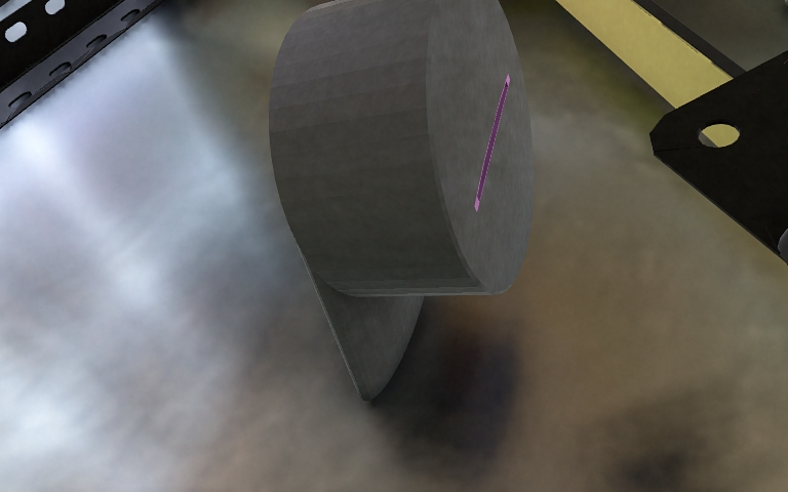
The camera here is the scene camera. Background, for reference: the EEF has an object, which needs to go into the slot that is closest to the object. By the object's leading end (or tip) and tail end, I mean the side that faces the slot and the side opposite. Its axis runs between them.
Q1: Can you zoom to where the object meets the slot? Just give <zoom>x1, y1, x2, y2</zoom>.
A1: <zoom>338, 0, 788, 450</zoom>
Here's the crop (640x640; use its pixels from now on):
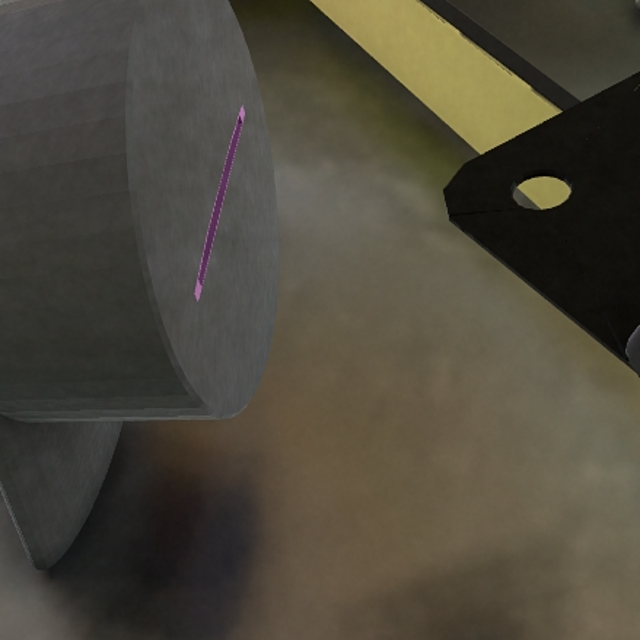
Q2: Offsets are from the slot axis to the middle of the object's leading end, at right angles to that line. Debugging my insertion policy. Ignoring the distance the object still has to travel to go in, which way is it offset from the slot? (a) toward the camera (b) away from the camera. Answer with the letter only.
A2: a
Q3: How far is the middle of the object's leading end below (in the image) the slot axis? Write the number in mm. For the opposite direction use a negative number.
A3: 3.5
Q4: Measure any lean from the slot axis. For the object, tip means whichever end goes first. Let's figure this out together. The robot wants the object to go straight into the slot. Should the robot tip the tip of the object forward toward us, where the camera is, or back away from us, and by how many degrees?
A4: Forward toward us, 7 degrees.
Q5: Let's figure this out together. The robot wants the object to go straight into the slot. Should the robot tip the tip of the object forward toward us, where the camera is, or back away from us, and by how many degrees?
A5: Forward toward us, 7 degrees.
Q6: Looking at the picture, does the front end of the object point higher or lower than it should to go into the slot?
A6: higher
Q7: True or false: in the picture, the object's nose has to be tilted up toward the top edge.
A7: False
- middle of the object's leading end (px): (442, 190)
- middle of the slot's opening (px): (221, 192)
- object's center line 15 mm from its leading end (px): (573, 192)
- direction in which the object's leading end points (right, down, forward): [-0.84, -0.10, 0.53]
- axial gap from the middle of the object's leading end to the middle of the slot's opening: 30.2 mm
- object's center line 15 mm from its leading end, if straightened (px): (574, 174)
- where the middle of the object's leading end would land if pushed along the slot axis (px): (218, 217)
